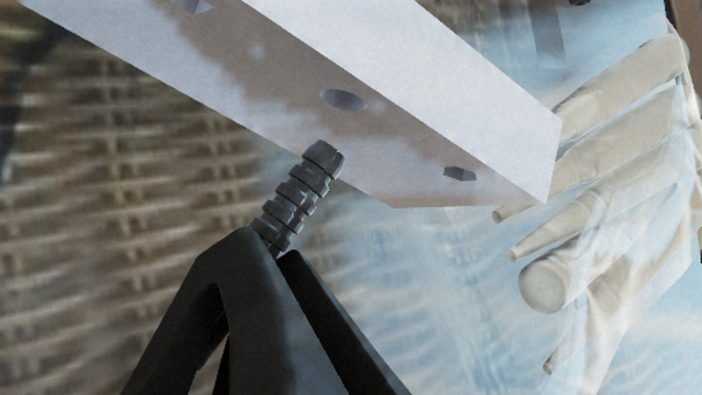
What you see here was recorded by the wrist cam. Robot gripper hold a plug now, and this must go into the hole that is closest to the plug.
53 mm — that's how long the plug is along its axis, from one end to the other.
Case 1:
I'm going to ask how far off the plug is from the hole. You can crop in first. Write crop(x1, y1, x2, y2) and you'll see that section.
crop(200, 0, 500, 300)
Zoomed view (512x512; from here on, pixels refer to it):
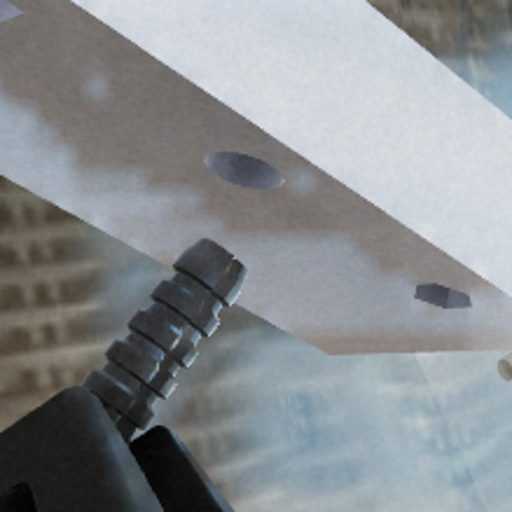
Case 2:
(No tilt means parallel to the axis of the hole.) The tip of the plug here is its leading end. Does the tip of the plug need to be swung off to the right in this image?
No.
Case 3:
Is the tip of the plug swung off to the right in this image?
Yes.
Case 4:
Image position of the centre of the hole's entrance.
(244,171)
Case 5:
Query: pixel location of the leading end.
(225,252)
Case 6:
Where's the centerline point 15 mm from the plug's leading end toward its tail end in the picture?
(154,350)
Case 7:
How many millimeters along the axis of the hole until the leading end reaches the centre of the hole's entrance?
9.9 mm
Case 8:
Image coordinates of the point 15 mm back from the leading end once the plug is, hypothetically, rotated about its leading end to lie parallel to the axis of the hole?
(193,366)
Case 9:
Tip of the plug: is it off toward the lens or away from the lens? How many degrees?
Toward the lens, 8°
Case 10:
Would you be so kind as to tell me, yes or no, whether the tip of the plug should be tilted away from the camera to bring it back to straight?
Yes
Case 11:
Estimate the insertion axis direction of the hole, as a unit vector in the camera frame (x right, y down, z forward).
[0.25, -0.93, 0.27]
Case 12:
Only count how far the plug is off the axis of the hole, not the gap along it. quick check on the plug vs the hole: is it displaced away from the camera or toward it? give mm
away from the camera, 2.9 mm
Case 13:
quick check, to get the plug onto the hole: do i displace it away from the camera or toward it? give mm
toward the camera, 2.9 mm
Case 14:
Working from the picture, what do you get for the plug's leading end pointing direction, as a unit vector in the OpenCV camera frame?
[0.58, -0.80, 0.14]
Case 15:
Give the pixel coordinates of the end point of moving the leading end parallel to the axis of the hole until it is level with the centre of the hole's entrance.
(246,180)
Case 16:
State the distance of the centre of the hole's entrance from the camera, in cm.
17.2 cm
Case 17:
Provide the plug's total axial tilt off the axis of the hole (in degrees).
21
